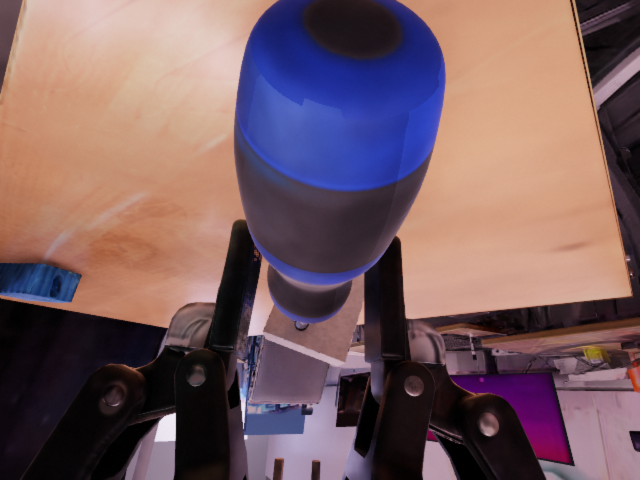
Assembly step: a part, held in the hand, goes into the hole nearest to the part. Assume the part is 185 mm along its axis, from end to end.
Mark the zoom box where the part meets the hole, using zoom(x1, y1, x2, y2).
zoom(250, 280, 350, 380)
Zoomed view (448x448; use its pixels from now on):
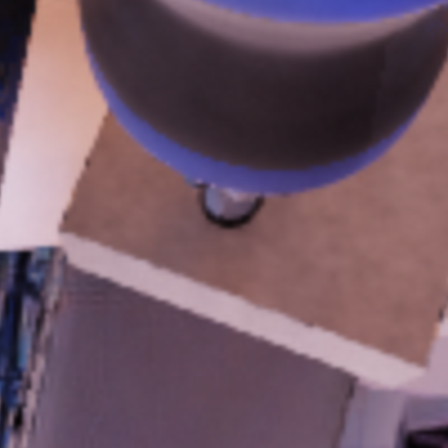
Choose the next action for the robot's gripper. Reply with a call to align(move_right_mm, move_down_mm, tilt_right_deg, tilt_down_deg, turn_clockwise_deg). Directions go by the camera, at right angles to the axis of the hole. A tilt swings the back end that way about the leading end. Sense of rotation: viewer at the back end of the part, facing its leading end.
align(0.2, 0.4, 0, 1, 0)
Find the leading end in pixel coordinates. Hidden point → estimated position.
(230, 191)
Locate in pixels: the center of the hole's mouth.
(231, 195)
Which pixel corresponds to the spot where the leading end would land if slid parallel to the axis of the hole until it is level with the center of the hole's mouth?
(230, 192)
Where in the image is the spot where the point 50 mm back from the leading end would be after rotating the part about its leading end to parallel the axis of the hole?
(251, 106)
